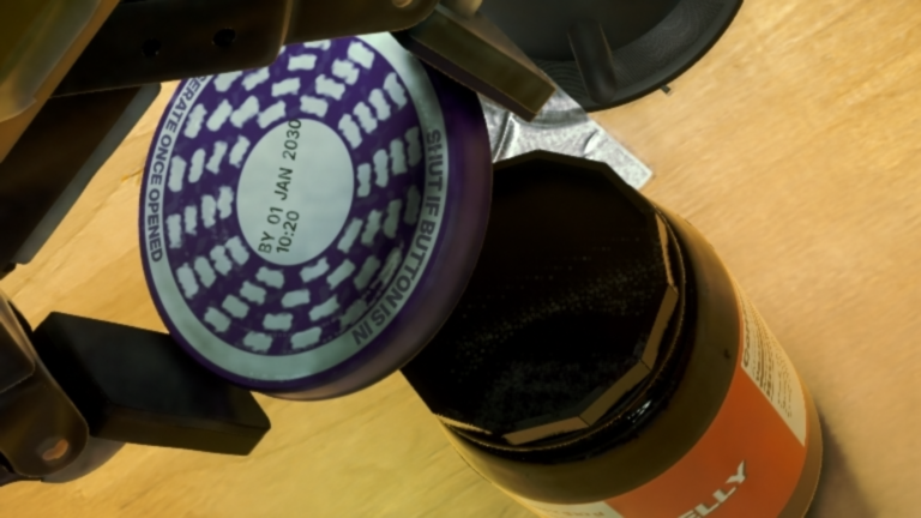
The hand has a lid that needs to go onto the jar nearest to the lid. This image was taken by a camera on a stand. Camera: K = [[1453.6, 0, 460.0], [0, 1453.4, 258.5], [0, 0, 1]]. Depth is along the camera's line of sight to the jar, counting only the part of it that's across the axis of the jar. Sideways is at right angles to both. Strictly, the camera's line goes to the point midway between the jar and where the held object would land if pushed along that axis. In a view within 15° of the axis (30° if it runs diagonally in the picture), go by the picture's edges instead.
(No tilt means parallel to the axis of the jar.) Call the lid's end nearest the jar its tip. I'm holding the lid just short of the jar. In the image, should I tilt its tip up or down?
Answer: Down
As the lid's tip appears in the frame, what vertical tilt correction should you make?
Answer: Tip tilted down
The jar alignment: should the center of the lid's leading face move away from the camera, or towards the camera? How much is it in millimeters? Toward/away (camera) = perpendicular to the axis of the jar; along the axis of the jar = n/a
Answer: towards, 5 mm
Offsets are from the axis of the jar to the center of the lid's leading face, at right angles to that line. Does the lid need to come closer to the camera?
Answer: Yes.
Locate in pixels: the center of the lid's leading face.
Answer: (319, 199)
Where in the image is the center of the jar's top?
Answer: (521, 286)
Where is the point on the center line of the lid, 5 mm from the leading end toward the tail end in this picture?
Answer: (301, 194)
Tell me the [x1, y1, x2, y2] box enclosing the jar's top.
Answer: [384, 150, 666, 433]
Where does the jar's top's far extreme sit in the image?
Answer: (428, 203)
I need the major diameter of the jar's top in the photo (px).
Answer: 303 px
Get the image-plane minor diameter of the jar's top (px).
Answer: 258 px
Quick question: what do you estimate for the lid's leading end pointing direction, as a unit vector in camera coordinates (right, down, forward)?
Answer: [0.52, 0.16, 0.84]
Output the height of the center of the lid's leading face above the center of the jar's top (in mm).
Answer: 59 mm
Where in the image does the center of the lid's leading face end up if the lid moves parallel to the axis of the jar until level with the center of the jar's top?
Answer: (460, 319)
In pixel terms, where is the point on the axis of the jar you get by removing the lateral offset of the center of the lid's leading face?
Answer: (391, 159)
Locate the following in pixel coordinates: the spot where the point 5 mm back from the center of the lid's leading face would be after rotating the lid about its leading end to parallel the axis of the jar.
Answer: (305, 187)
